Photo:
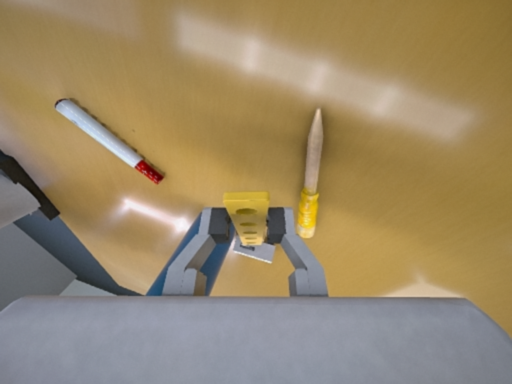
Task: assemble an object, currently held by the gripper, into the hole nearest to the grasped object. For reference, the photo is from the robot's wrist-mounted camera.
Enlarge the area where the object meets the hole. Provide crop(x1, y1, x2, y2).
crop(210, 180, 310, 280)
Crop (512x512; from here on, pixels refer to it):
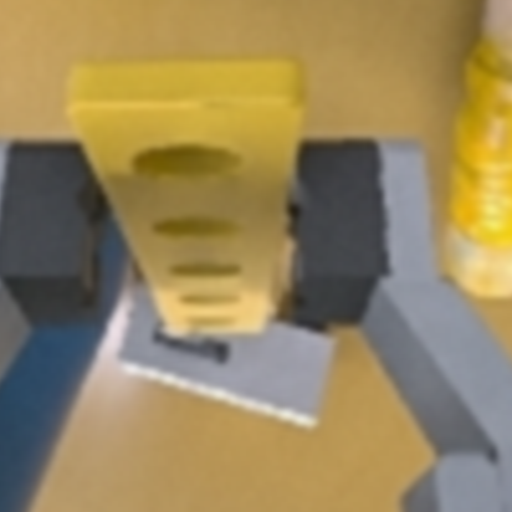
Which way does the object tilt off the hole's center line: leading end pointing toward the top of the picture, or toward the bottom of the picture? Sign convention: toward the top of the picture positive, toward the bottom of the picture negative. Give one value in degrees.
1
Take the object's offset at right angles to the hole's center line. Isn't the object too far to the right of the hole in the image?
Yes
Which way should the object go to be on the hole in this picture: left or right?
left
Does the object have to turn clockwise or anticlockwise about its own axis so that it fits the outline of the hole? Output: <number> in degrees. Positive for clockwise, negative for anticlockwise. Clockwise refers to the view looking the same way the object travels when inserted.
16
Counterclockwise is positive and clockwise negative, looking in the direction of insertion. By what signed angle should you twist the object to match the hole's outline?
-16°
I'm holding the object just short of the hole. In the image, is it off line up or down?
down
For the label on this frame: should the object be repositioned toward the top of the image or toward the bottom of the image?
Top
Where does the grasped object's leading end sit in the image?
(215, 321)
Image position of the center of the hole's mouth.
(191, 343)
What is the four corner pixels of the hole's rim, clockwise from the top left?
(157, 322), (231, 344), (225, 364), (151, 341)
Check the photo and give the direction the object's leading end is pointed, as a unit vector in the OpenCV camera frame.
[-0.01, 0.40, 0.92]
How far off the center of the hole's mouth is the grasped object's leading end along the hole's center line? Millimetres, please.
Can't tell exactly when looking along the axis: about 37 to 68 mm. A look from the side would settle it.
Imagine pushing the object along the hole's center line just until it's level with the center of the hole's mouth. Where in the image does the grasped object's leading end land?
(221, 355)
